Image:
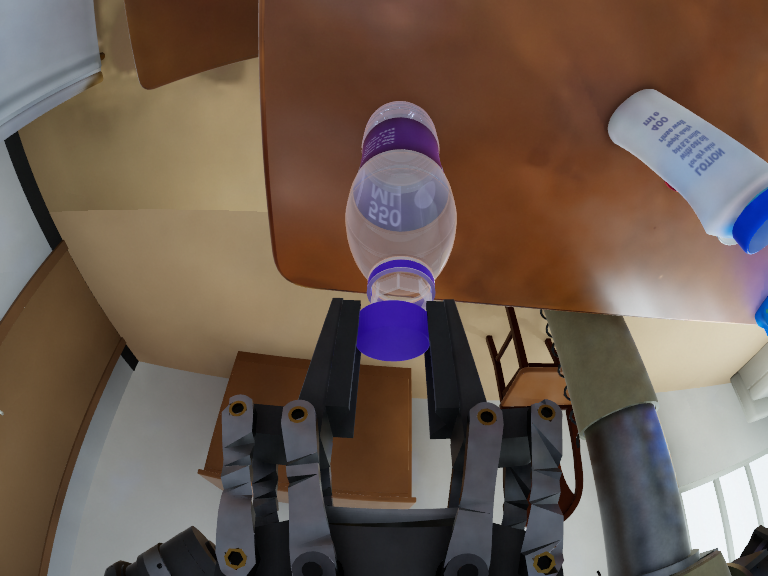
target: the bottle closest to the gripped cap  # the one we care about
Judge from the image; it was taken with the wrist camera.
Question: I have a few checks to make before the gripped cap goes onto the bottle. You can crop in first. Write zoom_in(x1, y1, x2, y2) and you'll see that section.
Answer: zoom_in(330, 230, 450, 350)
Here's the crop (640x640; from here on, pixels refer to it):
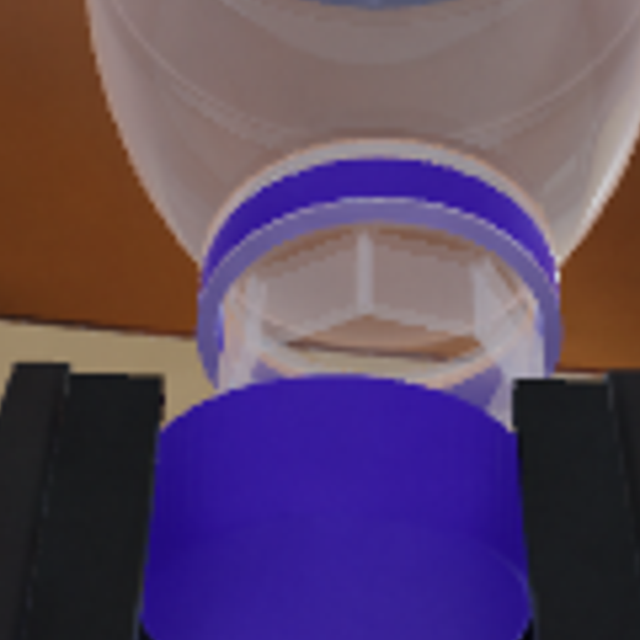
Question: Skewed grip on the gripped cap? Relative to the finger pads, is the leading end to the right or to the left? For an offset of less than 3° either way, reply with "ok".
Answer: ok
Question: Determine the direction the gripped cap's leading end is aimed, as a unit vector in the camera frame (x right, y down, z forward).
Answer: [0.02, -0.78, 0.62]
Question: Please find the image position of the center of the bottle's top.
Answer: [379, 419]
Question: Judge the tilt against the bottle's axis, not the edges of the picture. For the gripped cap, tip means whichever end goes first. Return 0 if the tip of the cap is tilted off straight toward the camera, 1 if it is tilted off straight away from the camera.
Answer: 0
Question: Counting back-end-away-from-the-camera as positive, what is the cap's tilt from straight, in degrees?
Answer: 6.3 degrees
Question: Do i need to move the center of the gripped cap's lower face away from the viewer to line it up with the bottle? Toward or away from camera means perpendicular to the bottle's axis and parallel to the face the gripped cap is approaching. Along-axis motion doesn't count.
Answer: No
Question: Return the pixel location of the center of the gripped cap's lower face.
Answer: [336, 490]
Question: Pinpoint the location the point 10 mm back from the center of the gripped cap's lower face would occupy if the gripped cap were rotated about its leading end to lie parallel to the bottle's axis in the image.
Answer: [333, 589]
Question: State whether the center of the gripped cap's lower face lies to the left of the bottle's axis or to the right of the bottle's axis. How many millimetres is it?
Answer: 3.4 mm left
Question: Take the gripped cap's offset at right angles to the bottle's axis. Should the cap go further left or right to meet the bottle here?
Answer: right
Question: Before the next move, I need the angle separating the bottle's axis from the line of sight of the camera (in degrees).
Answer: 48.6
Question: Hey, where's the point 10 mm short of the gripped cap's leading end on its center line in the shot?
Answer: [335, 597]
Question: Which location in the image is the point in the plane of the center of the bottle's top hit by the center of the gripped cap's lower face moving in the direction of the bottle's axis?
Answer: [337, 447]
